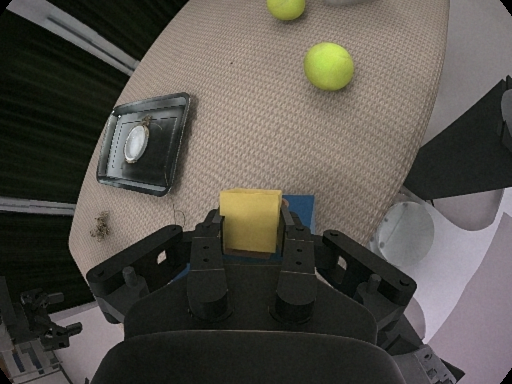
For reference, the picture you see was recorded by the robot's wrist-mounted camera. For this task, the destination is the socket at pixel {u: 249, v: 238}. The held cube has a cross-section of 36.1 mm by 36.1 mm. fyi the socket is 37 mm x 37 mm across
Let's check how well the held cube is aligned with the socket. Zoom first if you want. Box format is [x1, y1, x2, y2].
[170, 160, 360, 350]
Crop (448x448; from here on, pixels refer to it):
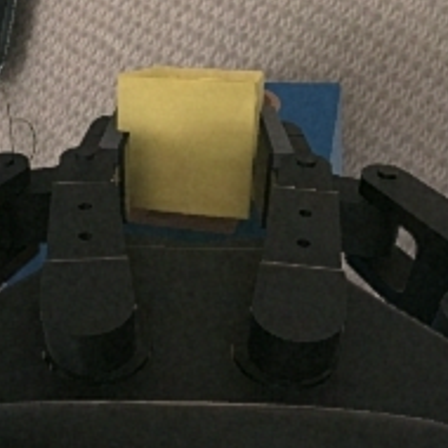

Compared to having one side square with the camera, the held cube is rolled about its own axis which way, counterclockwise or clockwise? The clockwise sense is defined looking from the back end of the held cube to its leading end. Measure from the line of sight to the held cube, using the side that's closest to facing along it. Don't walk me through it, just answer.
Clockwise

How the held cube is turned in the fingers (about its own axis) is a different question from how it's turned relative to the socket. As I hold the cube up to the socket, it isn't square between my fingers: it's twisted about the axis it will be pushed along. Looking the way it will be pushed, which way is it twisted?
Clockwise

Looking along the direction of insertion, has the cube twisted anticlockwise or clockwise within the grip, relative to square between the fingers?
clockwise

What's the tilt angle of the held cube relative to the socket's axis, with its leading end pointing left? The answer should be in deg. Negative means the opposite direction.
11

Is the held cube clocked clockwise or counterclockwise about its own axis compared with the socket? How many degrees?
Counterclockwise, 9 degrees

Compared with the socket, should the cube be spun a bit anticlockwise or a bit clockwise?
clockwise

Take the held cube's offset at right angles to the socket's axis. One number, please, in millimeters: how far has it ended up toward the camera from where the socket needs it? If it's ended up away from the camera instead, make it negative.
+22 mm

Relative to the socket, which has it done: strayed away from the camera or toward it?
toward

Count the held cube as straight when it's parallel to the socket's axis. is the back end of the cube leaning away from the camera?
yes

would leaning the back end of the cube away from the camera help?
no
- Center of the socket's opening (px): (187, 185)
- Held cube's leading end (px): (193, 193)
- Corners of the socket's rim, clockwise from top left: (158, 153), (251, 159), (224, 225), (117, 212)
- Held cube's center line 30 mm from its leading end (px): (197, 93)
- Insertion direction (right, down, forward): [0.13, 0.91, 0.39]
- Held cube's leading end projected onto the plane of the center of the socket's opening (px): (199, 224)
